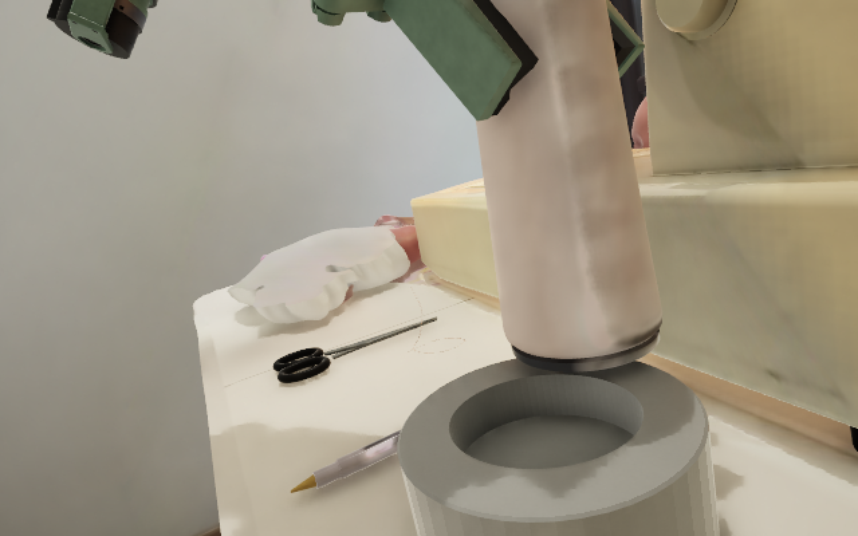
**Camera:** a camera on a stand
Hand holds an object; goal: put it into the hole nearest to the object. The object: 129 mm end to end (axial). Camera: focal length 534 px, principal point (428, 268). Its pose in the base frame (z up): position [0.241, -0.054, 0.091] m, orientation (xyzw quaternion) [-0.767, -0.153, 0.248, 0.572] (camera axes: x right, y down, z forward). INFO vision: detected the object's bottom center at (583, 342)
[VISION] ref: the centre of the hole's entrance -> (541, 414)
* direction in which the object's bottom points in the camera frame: [0.20, 0.95, 0.22]
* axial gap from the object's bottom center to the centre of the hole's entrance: 2.8 mm
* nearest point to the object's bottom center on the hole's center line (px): (540, 406)
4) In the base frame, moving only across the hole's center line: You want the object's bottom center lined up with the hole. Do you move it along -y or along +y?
-y
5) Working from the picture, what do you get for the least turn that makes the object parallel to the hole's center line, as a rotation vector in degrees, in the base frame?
[0, 0, 0]
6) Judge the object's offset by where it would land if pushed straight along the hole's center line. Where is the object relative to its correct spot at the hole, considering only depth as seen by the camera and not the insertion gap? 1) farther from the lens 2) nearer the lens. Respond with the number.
1
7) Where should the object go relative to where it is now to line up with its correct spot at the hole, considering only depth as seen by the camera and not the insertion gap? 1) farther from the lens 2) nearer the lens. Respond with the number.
2
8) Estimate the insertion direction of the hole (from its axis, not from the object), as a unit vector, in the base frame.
[0.00, 0.00, -1.00]
